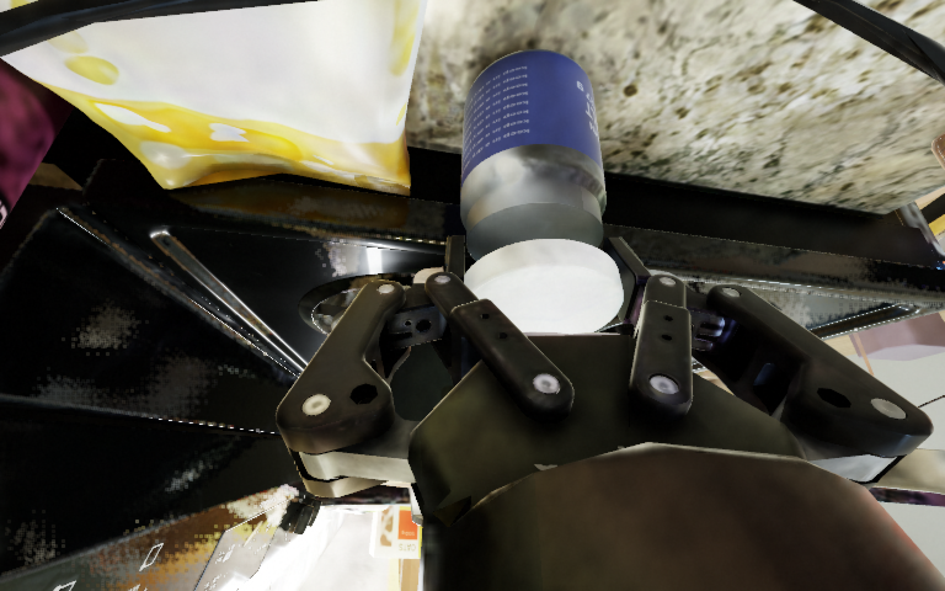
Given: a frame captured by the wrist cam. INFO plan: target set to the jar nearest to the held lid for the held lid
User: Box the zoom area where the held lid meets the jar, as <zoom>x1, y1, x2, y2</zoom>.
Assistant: <zoom>360, 70, 650, 360</zoom>
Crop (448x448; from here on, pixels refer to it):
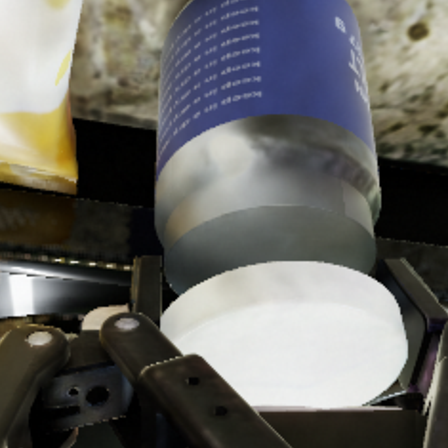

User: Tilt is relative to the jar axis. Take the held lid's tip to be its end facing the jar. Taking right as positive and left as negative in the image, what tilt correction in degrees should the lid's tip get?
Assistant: 3°

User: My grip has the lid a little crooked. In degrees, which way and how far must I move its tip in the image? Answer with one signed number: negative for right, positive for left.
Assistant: -3°

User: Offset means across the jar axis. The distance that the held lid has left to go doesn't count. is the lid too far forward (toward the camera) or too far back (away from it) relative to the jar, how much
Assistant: too far back, 4.5 mm

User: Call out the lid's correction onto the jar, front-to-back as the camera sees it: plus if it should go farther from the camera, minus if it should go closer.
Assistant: -4.5 mm

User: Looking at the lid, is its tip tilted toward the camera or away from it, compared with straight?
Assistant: away

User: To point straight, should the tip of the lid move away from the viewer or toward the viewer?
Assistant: toward

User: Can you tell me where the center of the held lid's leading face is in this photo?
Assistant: [274, 341]

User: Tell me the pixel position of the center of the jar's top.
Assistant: [267, 271]

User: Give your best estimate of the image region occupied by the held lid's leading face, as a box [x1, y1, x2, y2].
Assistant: [153, 260, 399, 397]

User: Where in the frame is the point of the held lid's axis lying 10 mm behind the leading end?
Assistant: [278, 372]

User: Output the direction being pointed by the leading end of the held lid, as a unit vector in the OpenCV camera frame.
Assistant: [-0.01, -0.84, 0.54]

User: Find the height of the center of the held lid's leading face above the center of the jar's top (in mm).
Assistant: 19.4

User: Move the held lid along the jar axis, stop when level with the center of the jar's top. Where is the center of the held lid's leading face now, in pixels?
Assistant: [270, 279]

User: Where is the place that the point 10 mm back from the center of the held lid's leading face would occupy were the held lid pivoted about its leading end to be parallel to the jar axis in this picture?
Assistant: [276, 375]

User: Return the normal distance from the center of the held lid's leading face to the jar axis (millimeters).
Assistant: 4.5
